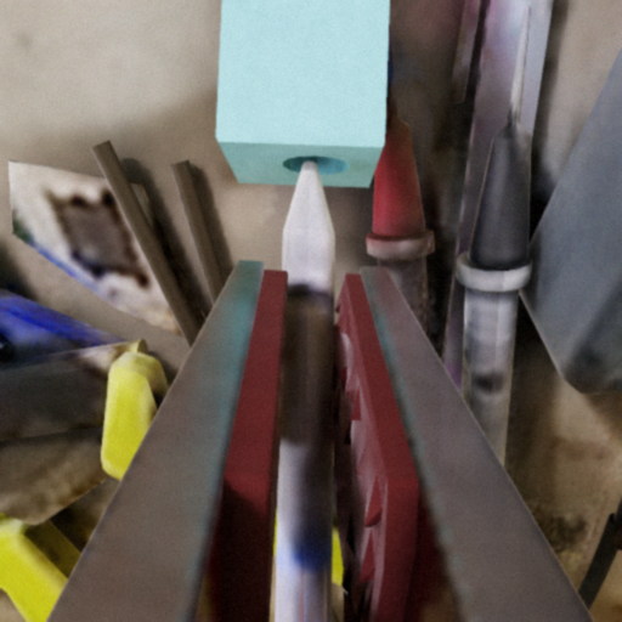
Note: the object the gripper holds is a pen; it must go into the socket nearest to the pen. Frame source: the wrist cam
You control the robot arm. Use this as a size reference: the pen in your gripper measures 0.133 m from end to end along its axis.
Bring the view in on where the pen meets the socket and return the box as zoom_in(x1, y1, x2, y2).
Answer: zoom_in(140, 110, 410, 380)
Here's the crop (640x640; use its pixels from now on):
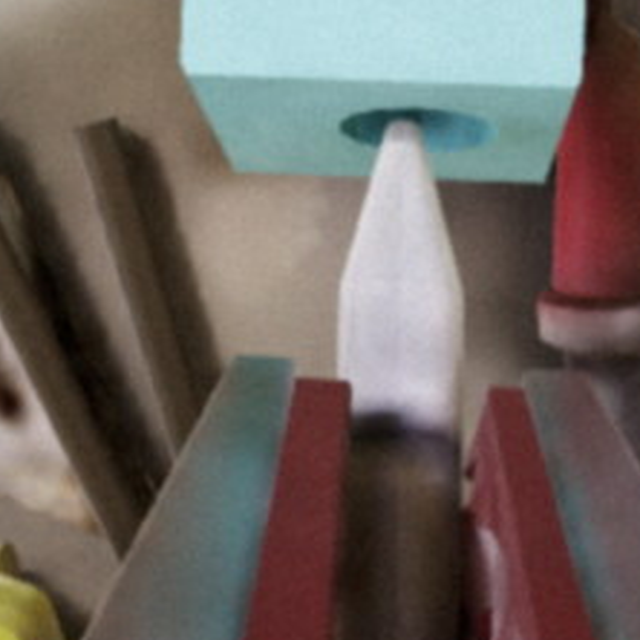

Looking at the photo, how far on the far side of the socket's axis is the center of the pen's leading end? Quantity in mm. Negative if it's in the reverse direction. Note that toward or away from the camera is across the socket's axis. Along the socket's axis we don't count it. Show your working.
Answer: Leading end at (404, 122), socket at (418, 130)
Gap along the axis ≈ 0.4 mm
Pushed straight in, it lands at (404, 116)
Its miss has a component of 14.3 px toward the camera
Scale that way ≈ 4.8 px/mm
Offset = 14.3 / 4.8 = 3.0 mm
Final answer: -3.0

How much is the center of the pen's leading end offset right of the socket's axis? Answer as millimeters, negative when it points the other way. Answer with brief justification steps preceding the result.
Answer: Leading end at (404, 122), socket at (418, 130)
Gap along the axis ≈ 0.4 mm
Pushed straight in, it lands at (404, 116)
Its miss has a component of 14.7 px left
Scale that way ≈ 16.51 px/mm
Offset = 14.7 / 16.51 = 0.9 mm
Final answer: -0.9

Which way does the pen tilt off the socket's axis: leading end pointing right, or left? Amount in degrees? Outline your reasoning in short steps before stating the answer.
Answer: Leading end at (404, 122)
20 mm back along its center line: (398, 455)
If it were straight, that would be at (391, 457)
The difference has a component of 7.5 px right
At about 17.14 px/mm, that's 7.5 / 17.14 = 0.4 mm
Its back end leans asin(0.4 / 20) = 1° that way, so its leading end points left
Final answer: Left, 1°

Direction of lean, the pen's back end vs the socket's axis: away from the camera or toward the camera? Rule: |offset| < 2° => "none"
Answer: Toward

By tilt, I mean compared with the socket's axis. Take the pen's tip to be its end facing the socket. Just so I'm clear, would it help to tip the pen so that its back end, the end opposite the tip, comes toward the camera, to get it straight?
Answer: No

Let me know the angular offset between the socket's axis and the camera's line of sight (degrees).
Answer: 74°
